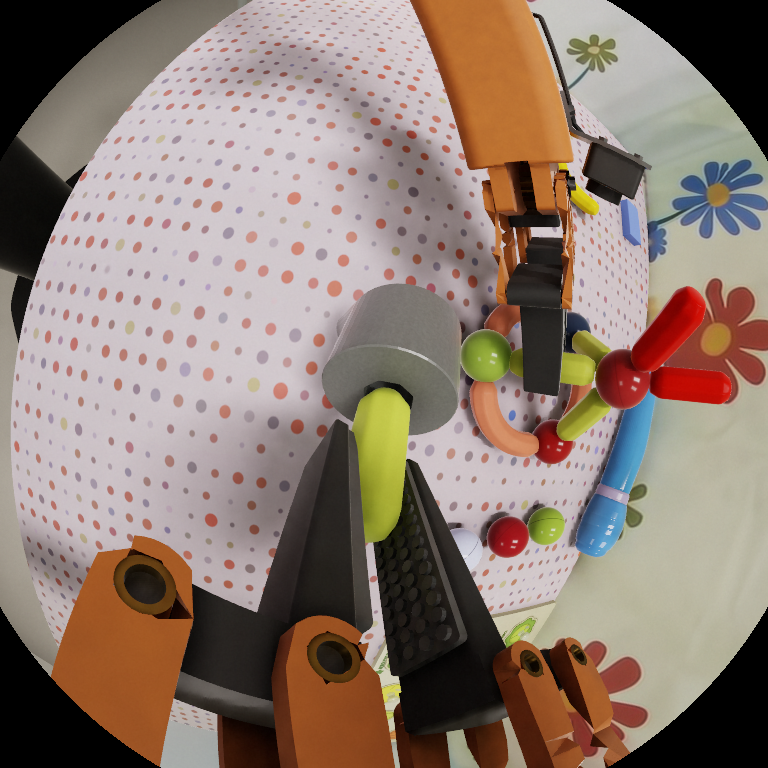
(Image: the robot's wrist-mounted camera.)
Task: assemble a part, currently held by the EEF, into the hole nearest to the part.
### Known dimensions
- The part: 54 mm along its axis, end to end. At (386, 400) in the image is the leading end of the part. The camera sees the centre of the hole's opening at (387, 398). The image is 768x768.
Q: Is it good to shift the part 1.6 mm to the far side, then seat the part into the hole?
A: Not yet. Swing the part's tail end 2 degrees left and 13 degrees to the far side, pivoting on its leading end. Then make that move, and slide it straight in.
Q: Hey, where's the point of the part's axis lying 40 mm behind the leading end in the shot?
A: (369, 491)
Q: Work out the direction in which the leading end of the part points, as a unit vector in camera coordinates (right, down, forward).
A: [0.12, -0.59, 0.80]
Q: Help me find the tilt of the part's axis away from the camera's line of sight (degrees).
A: 40 degrees
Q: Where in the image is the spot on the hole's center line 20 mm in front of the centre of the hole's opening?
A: (376, 443)
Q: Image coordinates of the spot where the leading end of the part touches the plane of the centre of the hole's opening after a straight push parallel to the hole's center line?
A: (387, 395)
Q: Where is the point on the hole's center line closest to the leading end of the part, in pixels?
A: (386, 403)
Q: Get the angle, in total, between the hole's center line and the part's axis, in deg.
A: 14 degrees
